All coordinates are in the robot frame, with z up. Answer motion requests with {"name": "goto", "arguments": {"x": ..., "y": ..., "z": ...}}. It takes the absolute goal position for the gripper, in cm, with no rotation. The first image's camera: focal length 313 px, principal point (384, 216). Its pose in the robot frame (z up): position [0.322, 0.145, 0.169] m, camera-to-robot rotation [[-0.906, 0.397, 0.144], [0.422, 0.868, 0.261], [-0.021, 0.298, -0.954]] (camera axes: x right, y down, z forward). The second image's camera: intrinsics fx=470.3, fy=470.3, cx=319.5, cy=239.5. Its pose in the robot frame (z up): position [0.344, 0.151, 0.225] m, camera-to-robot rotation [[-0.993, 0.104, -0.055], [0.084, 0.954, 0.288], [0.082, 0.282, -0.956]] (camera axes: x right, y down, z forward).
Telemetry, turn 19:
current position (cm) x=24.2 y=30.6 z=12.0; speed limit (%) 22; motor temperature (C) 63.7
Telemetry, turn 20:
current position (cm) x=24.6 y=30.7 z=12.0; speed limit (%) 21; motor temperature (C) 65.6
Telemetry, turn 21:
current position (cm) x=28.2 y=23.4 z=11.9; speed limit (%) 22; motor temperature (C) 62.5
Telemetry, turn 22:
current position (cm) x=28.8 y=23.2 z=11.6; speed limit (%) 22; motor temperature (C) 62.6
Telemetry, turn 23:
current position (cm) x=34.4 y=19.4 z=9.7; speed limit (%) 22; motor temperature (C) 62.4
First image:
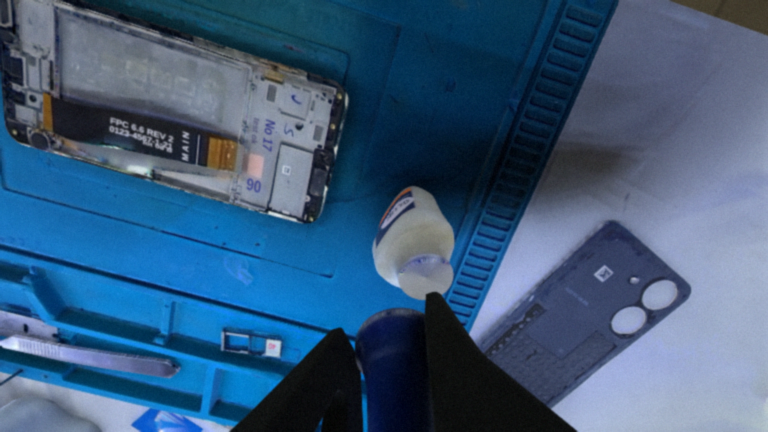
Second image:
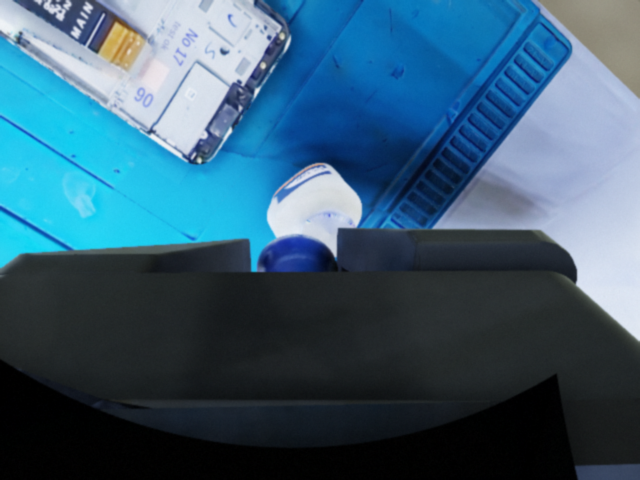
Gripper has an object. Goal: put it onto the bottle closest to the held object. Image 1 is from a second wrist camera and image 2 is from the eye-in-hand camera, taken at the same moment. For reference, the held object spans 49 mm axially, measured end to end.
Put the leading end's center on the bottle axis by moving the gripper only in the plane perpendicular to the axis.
{"name": "goto", "arguments": {"x": 33.2, "y": 19.1, "z": 9.7}}

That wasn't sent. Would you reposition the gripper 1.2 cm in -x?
{"name": "goto", "arguments": {"x": 33.2, "y": 19.4, "z": 9.7}}
